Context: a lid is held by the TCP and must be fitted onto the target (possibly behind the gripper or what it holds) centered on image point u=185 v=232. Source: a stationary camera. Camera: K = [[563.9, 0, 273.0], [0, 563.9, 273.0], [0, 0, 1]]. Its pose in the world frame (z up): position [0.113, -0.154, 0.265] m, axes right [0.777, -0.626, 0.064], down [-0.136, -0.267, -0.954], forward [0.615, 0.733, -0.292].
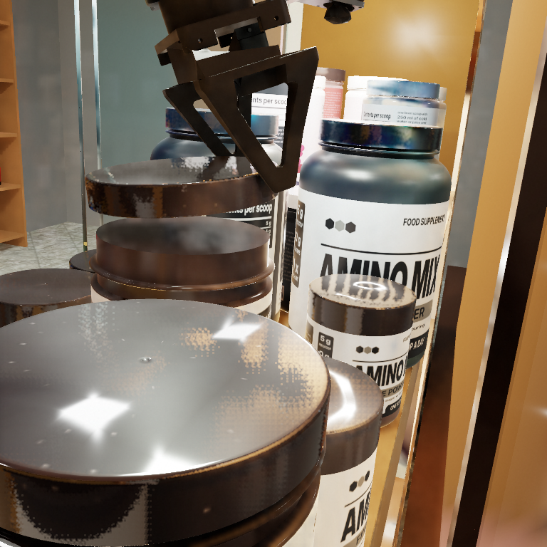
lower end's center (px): (186, 197)
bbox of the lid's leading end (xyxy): [88, 181, 278, 218]
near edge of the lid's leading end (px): (185, 217)
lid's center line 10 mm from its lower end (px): (184, 182)
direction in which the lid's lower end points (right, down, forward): [0.04, 0.95, 0.32]
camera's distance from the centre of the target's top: 38.6 cm
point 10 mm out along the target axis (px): (185, 217)
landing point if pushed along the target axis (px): (185, 232)
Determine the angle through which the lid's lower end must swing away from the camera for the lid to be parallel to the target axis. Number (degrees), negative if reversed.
-1
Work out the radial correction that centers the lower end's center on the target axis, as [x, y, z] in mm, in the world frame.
[-0.3, -0.1, 0.0]
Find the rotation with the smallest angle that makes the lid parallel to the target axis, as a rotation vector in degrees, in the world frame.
[3, 6, 0]
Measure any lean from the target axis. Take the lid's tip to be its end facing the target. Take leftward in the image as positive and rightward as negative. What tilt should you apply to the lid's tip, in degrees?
6°
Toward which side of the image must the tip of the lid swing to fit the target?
Left
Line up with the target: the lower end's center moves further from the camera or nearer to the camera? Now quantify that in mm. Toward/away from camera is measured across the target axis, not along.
Hard to tell from this view: probably between 3.0 mm nearer and 10.0 mm further. A closer look or another angle would help.
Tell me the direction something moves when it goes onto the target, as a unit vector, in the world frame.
[0.00, 0.00, -1.00]
